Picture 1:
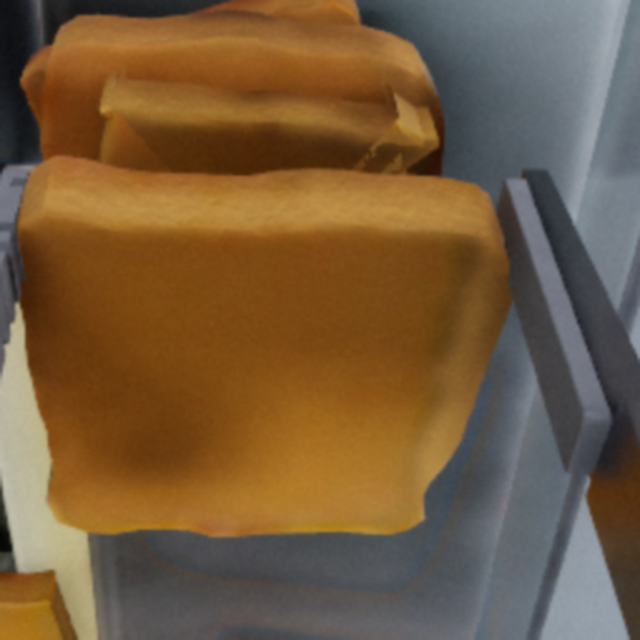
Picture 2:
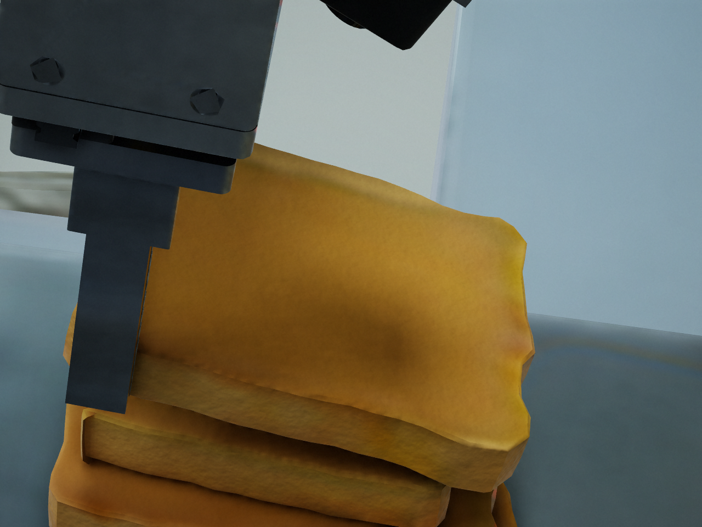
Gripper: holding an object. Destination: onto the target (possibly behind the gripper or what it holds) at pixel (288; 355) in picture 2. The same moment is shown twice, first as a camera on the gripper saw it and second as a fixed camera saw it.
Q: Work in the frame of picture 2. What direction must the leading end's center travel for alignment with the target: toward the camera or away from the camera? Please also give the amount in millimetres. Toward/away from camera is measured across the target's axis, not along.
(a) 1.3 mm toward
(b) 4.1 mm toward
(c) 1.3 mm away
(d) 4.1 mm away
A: c
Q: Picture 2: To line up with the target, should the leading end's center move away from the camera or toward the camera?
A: away
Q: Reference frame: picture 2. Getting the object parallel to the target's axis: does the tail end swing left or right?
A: left
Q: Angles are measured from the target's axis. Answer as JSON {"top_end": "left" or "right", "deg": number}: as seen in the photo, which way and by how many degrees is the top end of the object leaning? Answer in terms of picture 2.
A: {"top_end": "right", "deg": 9}
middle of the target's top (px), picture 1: (255, 290)
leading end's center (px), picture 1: (248, 346)
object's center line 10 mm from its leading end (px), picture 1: (249, 394)
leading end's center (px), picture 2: (309, 322)
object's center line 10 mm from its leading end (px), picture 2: (321, 287)
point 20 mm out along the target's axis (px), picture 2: (295, 283)
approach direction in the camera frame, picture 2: [-0.09, 0.77, 0.64]
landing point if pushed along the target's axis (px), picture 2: (305, 361)
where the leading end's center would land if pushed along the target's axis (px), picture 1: (248, 306)
